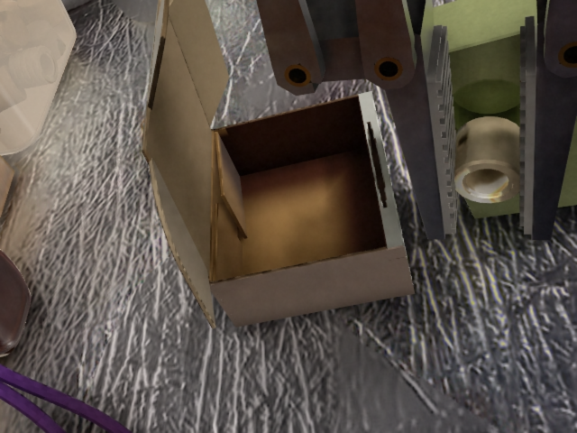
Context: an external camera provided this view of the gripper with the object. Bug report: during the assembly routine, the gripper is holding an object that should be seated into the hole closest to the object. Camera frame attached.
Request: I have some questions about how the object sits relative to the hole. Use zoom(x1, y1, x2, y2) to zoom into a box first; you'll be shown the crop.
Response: zoom(417, 60, 577, 220)
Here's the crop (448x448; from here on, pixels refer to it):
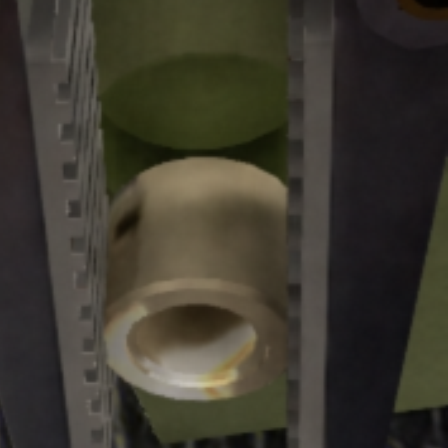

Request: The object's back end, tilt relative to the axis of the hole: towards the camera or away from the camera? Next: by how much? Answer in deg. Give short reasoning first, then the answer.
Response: Leading end at [202, 217]
10 mm back along its center line: [198, 294]
If it were straight, that would be at [201, 292]
The difference has a component of 1.7 px away from the camera
At about 6.63 px/mm, that's 1.7 / 6.63 = 0.3 mm
Its back end leans asin(0.3 / 10) = 2° that way, so its leading end points towards the camera
Answer: 2° away

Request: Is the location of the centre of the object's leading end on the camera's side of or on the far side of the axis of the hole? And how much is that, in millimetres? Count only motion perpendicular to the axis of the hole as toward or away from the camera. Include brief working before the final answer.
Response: Leading end at [202, 217], hole at [201, 138]
Gap along the axis ≈ 5.5 mm
Pushed straight in, it lands at [203, 177]
Its miss has a component of 39.1 px away from the camera
Scale that way ≈ 6.96 px/mm
Offset = 39.1 / 6.96 = 5.6 mm
Answer: 5.6 mm to the far side
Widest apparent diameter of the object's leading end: 196 px
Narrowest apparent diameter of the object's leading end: 124 px
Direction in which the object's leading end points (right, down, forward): [0.20, -0.82, 0.53]
